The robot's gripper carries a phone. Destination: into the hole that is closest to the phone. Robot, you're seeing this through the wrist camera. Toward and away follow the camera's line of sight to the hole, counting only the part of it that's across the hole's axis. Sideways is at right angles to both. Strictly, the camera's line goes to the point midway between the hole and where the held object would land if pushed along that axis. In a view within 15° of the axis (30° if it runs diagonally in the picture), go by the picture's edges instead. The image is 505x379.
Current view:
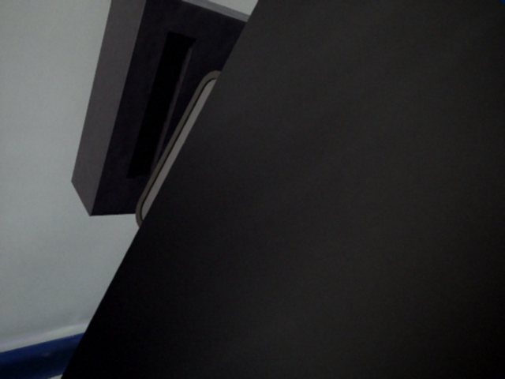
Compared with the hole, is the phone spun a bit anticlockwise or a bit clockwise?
clockwise
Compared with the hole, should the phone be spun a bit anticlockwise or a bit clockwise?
anticlockwise
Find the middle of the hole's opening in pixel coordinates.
[159, 112]
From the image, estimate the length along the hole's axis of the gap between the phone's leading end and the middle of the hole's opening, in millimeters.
35
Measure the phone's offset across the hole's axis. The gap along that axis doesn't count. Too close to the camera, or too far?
Too close.
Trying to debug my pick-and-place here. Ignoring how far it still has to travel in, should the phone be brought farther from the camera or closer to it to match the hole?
Farther
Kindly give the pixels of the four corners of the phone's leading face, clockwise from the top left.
[204, 73], [223, 83], [154, 211], [134, 208]
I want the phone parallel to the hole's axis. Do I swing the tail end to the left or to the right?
left
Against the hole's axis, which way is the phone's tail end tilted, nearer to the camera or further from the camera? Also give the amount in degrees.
1° nearer
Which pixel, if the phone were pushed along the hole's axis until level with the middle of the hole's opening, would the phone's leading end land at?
[146, 111]
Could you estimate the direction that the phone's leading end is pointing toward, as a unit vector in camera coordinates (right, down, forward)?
[-0.60, -0.51, 0.62]
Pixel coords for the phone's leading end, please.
[178, 147]
